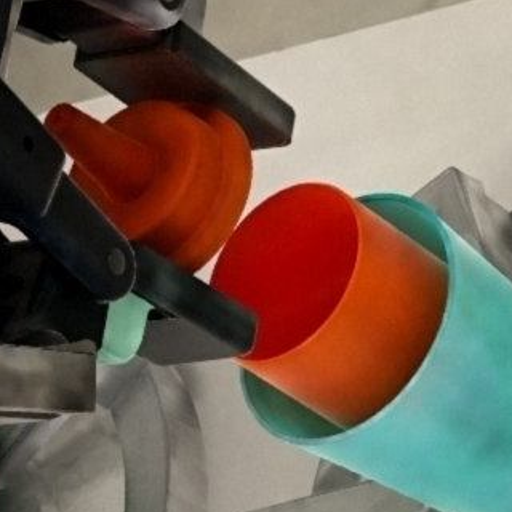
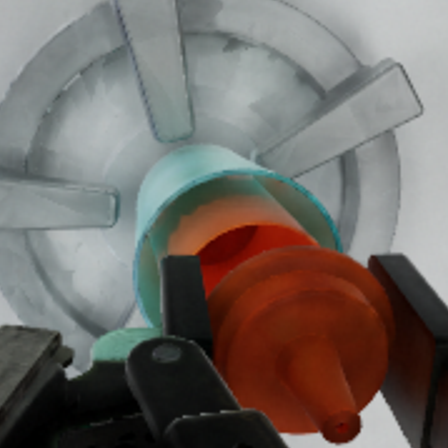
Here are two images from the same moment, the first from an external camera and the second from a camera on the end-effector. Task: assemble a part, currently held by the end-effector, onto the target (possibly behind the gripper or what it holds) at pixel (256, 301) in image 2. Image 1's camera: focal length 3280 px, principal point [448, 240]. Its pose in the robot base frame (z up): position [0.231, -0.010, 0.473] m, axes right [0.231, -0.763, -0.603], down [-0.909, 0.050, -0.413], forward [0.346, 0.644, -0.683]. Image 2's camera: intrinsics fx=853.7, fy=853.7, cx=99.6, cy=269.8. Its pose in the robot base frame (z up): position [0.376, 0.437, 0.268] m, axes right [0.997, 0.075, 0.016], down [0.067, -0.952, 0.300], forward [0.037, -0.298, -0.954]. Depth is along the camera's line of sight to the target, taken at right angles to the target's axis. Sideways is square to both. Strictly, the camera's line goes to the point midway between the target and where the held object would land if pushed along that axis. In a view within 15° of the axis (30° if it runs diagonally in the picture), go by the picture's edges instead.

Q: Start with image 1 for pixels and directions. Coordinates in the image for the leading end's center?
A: [167, 201]
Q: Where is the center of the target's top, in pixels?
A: [281, 271]
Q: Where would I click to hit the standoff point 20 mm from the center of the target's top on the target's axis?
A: [206, 223]
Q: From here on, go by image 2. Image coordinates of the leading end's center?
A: [292, 336]
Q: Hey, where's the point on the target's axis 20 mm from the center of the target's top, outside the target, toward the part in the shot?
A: [276, 337]
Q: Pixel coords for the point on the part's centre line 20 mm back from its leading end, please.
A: [323, 393]
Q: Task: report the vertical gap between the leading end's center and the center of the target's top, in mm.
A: 27.2
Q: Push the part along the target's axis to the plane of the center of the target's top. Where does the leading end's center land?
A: [262, 288]
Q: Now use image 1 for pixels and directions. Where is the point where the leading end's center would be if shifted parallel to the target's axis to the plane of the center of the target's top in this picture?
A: [270, 267]
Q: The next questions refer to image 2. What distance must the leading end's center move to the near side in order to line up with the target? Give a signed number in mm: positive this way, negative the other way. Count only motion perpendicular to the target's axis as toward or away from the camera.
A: -1.9
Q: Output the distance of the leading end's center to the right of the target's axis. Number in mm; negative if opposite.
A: 2.5
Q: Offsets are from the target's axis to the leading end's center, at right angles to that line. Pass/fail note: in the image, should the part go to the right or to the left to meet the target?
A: To the left
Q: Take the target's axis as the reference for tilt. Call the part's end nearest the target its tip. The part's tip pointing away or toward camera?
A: toward
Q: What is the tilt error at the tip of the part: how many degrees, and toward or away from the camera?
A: 5° toward the camera
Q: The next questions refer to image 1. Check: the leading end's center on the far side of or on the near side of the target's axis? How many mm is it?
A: 3.1 mm to the far side
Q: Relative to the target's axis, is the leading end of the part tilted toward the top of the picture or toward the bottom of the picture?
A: down
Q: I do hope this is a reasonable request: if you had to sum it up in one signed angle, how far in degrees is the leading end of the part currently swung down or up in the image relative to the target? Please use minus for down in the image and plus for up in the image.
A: -4°
